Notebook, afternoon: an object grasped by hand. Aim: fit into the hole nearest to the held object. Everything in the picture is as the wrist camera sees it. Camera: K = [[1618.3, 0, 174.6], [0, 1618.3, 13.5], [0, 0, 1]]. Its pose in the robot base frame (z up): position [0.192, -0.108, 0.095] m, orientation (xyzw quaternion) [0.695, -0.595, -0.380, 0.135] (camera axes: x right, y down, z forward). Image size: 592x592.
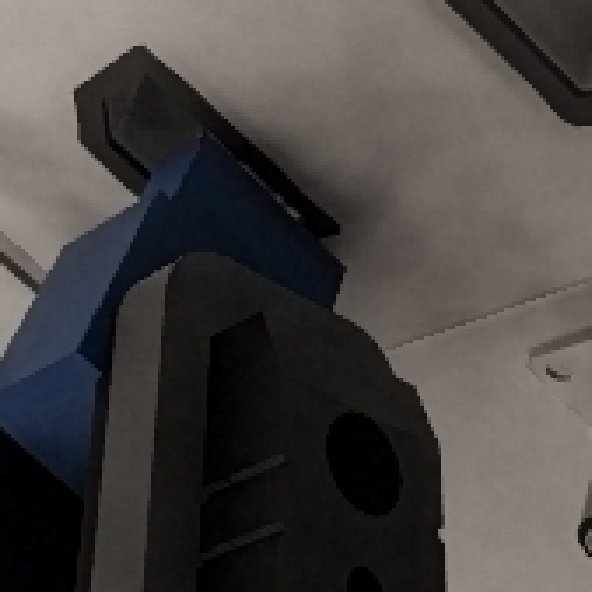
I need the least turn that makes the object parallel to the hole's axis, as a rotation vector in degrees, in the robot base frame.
[-2, -6, 0]
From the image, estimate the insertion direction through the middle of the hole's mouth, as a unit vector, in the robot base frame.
[0.00, 0.00, -1.00]
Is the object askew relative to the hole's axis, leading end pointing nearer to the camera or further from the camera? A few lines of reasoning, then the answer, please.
Leading end at (245, 218)
10 mm back along its center line: (207, 305)
If it were straight, that would be at (201, 312)
The difference has a component of 8.4 px nearer to the camera
At about 7.31 px/mm, that's 8.4 / 7.31 = 1.1 mm
Its back end leans asin(1.1 / 10) = 6° that way, so its leading end points further from the camera
=> further
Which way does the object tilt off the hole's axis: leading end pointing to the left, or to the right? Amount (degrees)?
left, 1°
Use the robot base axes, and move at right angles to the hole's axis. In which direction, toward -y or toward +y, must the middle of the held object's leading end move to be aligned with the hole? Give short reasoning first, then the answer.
Move to the right ≈ -6.1 mm, along [-0.27, -0.96, 0.00]
Move further from the camera ≈ 0.6 mm, along [-0.96, 0.27, 0.00]
y: -6.1 × -0.96 + 0.6 × 0.27 = 6.0 mm
=> +y
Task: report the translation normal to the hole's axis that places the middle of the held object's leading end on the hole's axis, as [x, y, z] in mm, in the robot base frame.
[1.0, 6.0, 0.0]
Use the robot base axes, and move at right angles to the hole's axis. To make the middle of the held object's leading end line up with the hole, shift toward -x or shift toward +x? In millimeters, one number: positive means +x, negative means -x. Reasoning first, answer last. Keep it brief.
Move to the right ≈ -6.1 mm, along [-0.27, -0.96, 0.00]
Move further from the camera ≈ 0.6 mm, along [-0.96, 0.27, 0.00]
x: -6.1 × -0.27 + 0.6 × -0.96 = 1.1 mm
=> 1.1
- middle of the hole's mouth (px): (187, 166)
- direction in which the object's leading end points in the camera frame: [0.32, -0.57, 0.76]
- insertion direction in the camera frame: [0.37, -0.64, 0.67]
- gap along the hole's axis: 2.7 mm
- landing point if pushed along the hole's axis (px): (256, 195)
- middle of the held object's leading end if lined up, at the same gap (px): (176, 189)
